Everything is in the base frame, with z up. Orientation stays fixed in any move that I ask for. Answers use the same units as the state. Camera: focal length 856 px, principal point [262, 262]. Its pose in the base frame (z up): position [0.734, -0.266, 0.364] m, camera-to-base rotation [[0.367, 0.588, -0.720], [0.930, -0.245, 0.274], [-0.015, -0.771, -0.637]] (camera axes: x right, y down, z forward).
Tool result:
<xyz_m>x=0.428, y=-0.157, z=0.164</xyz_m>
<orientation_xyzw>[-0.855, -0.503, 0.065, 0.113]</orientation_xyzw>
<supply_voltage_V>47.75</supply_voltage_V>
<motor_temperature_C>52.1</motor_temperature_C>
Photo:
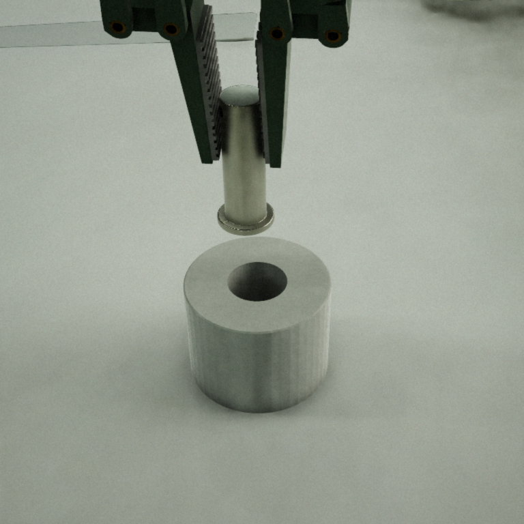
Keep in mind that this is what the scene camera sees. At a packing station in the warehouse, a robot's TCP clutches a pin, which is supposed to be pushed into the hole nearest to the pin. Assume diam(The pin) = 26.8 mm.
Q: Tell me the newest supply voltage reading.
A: 47.75 V
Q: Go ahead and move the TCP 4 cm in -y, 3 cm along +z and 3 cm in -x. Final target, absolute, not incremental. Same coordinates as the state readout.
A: x=0.398, y=-0.197, z=0.194
